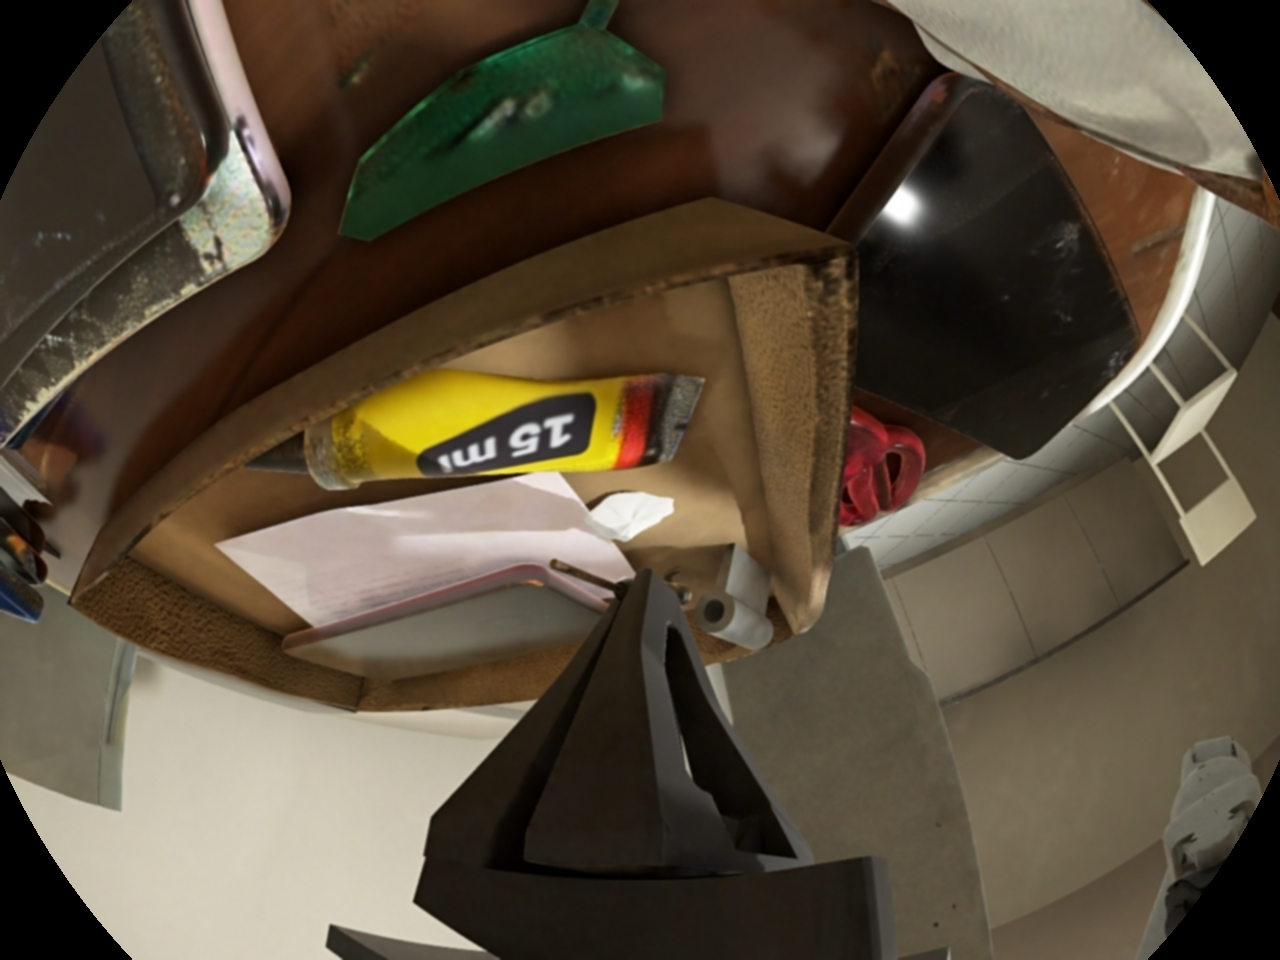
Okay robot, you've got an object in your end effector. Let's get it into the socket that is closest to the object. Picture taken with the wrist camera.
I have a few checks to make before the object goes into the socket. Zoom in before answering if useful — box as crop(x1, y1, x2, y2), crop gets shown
crop(640, 550, 740, 650)
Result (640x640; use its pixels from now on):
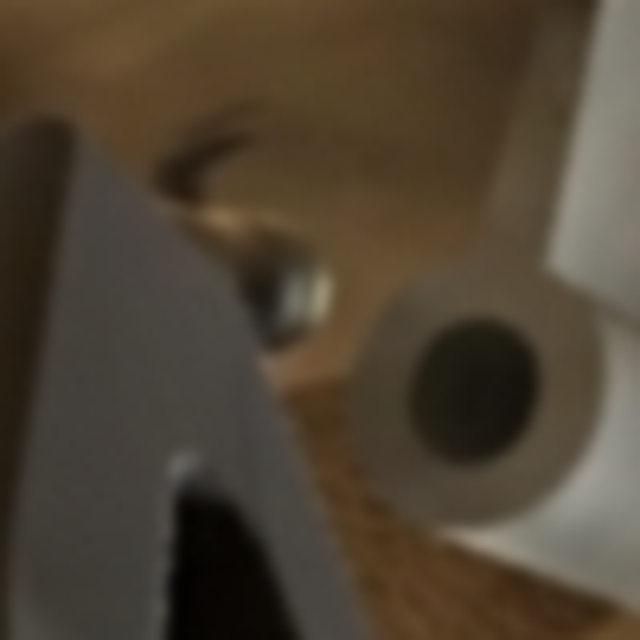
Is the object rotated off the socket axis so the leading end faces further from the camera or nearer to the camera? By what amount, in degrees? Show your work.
Leading end at (268, 288)
10 mm back along its center line: (172, 273)
If it were straight, that would be at (162, 233)
The difference has a component of 25.0 px nearer to the camera
At about 19.17 px/mm, that's 25.0 / 19.17 = 1.3 mm
Its rear end leans asin(1.3 / 10) = 7° that way, so its leading end points further from the camera
Answer: Further, 7°
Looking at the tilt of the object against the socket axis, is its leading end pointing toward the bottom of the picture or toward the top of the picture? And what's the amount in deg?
Up, 8°
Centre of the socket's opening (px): (473, 391)
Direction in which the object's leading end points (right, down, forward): [0.49, 0.27, 0.83]
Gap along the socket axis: 19.2 mm
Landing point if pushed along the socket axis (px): (440, 375)
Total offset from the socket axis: 2.2 mm
